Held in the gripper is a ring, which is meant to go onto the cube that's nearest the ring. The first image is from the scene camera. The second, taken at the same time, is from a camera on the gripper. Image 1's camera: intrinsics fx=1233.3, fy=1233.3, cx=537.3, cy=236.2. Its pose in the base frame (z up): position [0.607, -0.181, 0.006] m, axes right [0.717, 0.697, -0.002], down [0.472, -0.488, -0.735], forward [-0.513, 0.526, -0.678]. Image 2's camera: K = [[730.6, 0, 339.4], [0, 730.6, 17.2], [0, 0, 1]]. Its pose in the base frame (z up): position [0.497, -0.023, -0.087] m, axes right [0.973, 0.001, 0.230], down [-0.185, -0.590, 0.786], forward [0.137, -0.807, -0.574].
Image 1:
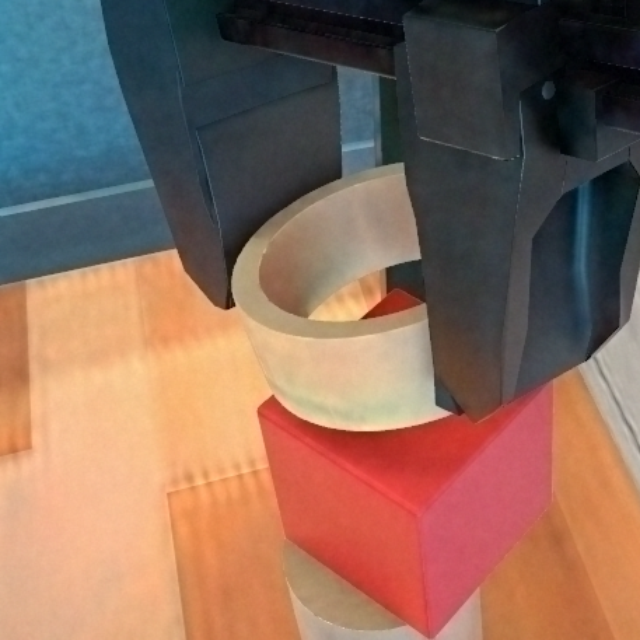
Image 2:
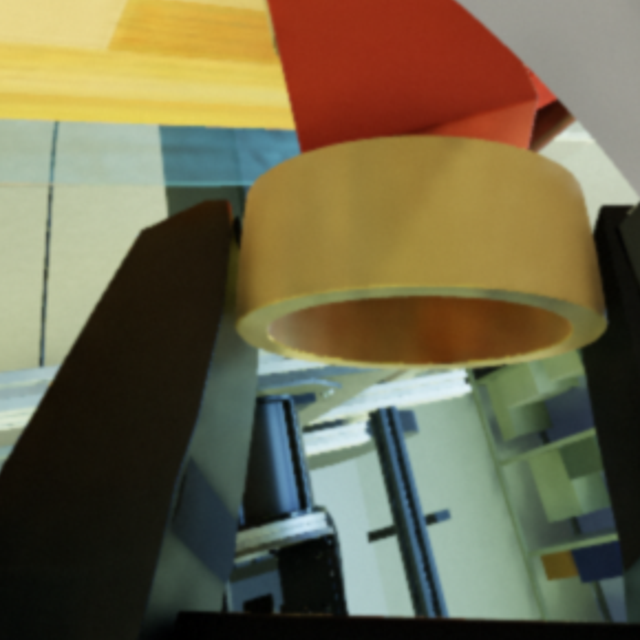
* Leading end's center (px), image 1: [410, 328]
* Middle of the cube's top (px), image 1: [406, 390]
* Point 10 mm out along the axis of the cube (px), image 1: [400, 340]
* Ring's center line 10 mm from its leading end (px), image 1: [392, 270]
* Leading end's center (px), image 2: [411, 208]
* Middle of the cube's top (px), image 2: [426, 177]
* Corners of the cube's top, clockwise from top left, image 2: [301, 162], [542, 95], [523, 188], [334, 240]
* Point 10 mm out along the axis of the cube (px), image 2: [450, 249]
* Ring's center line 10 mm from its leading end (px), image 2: [415, 291]
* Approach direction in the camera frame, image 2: [-0.23, -0.79, 0.57]
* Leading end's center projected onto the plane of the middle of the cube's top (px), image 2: [399, 168]
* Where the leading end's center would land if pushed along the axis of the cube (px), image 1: [413, 355]
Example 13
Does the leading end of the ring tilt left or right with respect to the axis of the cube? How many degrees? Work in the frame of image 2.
Right, 14°
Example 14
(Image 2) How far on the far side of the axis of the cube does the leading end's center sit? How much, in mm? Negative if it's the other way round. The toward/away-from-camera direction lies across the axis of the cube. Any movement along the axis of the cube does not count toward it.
-5.6
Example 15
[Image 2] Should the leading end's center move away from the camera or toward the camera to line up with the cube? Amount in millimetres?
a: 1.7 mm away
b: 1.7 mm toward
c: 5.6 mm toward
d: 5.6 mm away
d
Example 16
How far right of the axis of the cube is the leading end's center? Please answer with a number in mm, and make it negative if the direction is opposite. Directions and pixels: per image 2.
-3.0
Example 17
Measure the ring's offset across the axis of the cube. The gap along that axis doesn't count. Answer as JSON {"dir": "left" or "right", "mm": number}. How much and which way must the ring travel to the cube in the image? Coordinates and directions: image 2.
{"dir": "right", "mm": 3.0}
